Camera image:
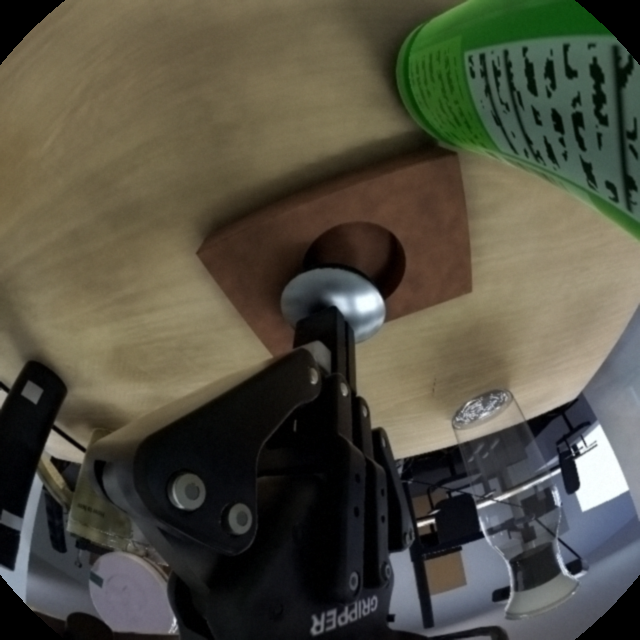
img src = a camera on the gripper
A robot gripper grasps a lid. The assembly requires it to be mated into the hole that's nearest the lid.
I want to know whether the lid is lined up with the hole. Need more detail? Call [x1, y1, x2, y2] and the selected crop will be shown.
[270, 140, 510, 380]
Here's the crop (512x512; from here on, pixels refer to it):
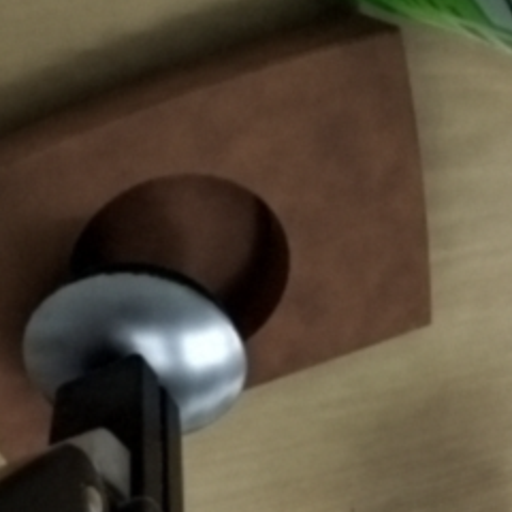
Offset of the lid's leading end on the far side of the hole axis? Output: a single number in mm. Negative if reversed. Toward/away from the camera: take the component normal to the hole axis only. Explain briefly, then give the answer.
Leading end at (137, 342), hole at (181, 278)
Gap along the axis ≈ 6.0 mm
Pushed straight in, it lands at (134, 327)
Its miss has a component of 35.8 px farther from the camera
Scale that way ≈ 3.47 px/mm
Offset = 35.8 / 3.47 = 10.3 mm
=> 10.3
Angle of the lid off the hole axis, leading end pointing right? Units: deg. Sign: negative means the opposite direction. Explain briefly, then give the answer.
Leading end at (137, 342)
10 mm back along its center line: (132, 372)
If it were straight, that would be at (142, 370)
The difference has a component of 10.6 px left
At about 4.5 px/mm, that's 10.6 / 4.5 = 2.4 mm
Its tail end leans asin(2.4 / 10) = 14° that way, so its leading end points right
=> 14
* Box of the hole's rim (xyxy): [69, 173, 289, 365]
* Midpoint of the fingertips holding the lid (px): (116, 397)
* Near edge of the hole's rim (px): (158, 177)
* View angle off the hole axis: 33°
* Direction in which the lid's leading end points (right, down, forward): [0.15, -0.71, 0.69]
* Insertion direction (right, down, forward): [-0.07, -0.66, 0.75]
